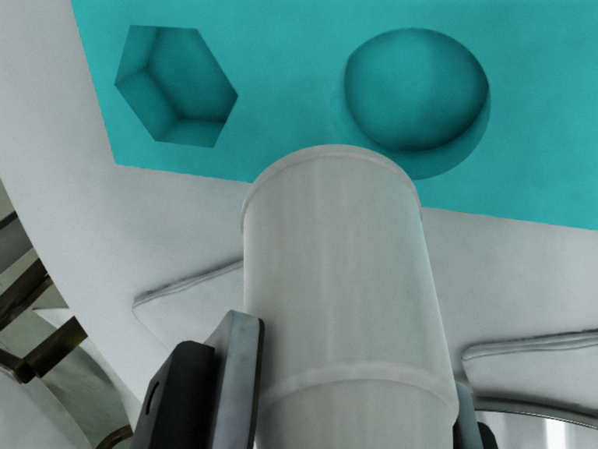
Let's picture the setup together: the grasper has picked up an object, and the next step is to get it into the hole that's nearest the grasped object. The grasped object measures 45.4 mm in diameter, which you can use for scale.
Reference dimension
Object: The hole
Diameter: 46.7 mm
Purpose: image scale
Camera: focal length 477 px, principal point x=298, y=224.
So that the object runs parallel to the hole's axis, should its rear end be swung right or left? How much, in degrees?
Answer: Left, 18.0°

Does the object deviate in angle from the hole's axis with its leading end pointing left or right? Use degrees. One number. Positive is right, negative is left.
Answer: -18.0

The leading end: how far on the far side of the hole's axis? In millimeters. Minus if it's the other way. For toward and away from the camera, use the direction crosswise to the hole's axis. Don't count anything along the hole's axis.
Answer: 17.2

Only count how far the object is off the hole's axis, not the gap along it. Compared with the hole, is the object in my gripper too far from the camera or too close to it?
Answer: It's too far from the camera.

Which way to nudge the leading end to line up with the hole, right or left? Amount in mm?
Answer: Right, 9.5 mm

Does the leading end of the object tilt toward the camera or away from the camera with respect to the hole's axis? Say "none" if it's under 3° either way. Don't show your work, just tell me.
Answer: none

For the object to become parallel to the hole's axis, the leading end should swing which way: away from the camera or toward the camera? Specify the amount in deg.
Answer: Away, 0.7°
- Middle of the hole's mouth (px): x=406, y=111
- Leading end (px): x=330, y=221
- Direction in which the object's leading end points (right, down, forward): [-0.02, -0.65, 0.76]
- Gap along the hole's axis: 40.4 mm
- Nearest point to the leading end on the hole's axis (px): x=387, y=178
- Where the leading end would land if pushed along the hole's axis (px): x=359, y=150
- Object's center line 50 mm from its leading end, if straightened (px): x=263, y=384
